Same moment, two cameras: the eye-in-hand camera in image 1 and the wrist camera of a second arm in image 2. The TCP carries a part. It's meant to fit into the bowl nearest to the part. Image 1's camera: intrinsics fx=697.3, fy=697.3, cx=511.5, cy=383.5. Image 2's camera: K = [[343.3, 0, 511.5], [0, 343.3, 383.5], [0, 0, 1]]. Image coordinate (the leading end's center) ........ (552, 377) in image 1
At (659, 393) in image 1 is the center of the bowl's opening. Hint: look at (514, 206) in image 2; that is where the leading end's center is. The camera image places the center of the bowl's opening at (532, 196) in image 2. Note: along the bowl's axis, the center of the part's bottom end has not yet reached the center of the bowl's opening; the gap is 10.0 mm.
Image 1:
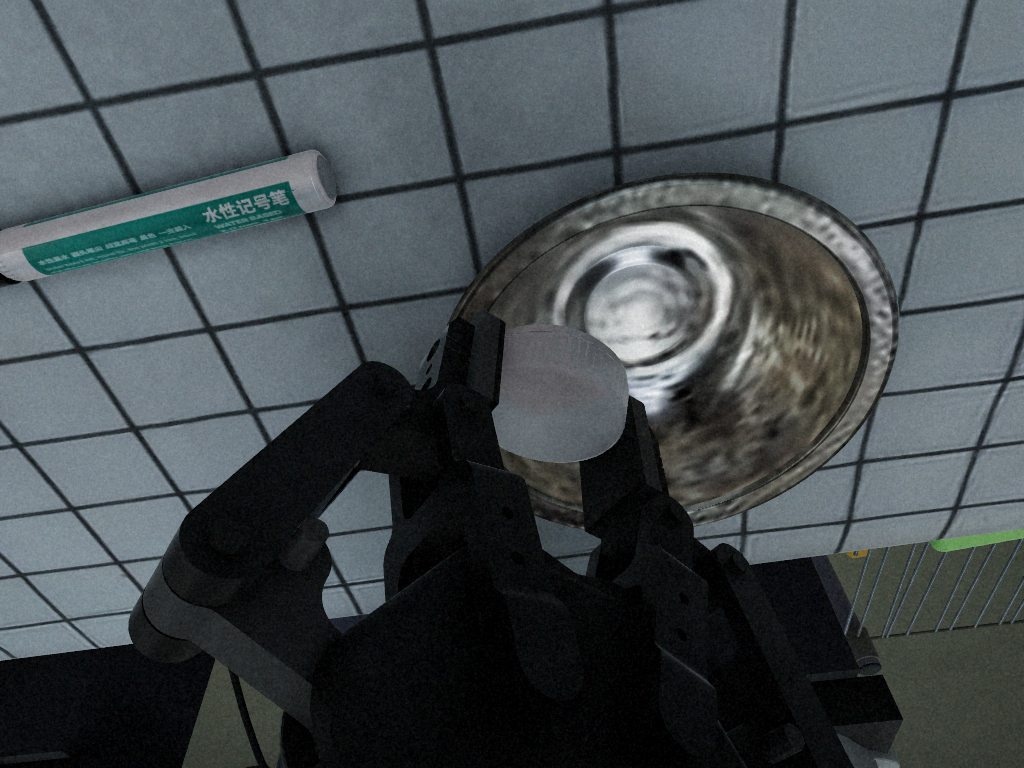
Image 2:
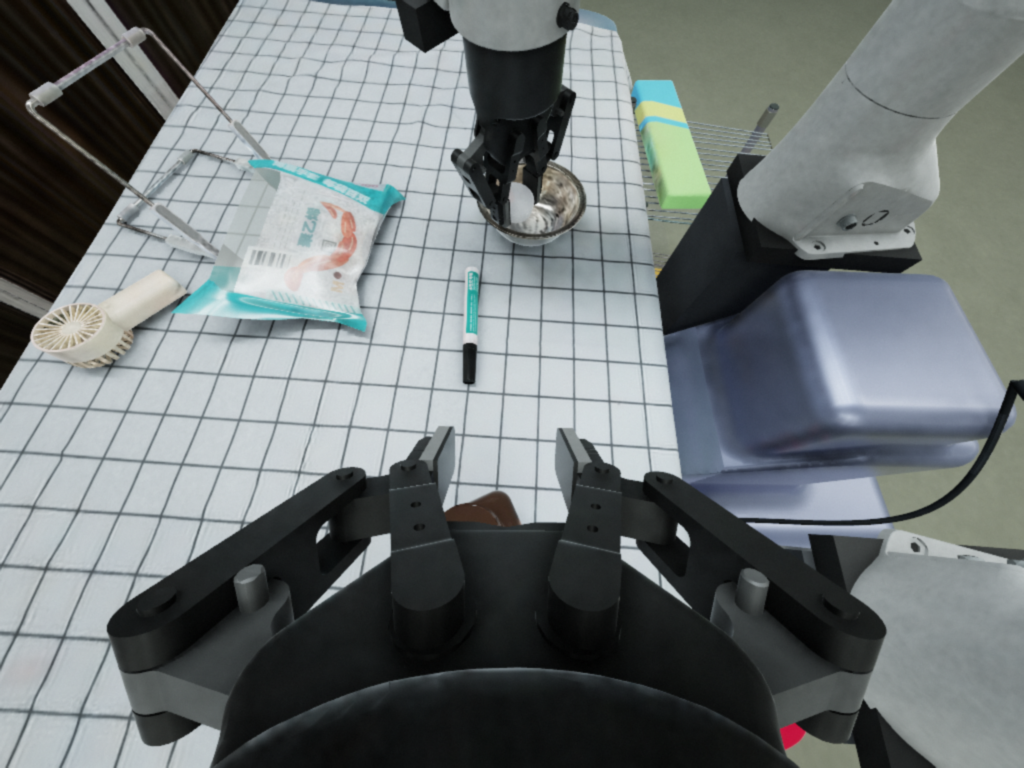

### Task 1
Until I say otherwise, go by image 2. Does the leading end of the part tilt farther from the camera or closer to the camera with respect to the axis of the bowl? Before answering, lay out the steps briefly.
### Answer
Leading end at (514, 206)
10 mm back along its center line: (515, 201)
If it were straight, that would be at (514, 199)
The difference has a component of 1.5 px closer to the camera
At about 0.65 px/mm, that's 1.5 / 0.65 = 2.3 mm
Its tail end leans asin(2.3 / 10) = 13° that way, so its leading end points farther from the camera
Final answer: farther
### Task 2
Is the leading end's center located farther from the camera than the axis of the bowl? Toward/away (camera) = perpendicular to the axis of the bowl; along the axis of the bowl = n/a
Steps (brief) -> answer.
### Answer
Image 2: leading end at (514, 206), bowl at (532, 196)
Image 1: leading end at (552, 377), bowl at (659, 393)
Let g be the gap along the axis, d the offset away from image 2's camera, and s the offset to the right in image 2
s ≈ -20.0 mm
In image 2 it looks -12.2 mm out along the axis: 0.77 g + 0.64 d + 0.02 s = -12.2
In image 1 it looks -25.9 mm across the axis (right is positive): 0.98 d - 0.2 s = -25.9
Solving: g = 10.0 mm, d = -30.5 mm
Final answer: no
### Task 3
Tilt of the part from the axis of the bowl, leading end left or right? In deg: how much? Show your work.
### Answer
Leading end at (514, 206)
10 mm back along its center line: (515, 201)
If it were straight, that would be at (514, 199)
The difference has a component of 1.2 px right
At about 0.88 px/mm, that's 1.2 / 0.88 = 1.4 mm
Its tail end leans asin(1.4 / 10) = 8° that way, so its leading end points left
Final answer: 8° left
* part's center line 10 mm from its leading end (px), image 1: (546, 405)
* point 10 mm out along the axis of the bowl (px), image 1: (665, 416)
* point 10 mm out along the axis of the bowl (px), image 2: (532, 189)
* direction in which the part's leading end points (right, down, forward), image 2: [-0.15, 0.12, 0.98]
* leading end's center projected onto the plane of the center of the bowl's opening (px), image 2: (514, 213)
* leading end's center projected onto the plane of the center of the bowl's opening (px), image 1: (549, 355)
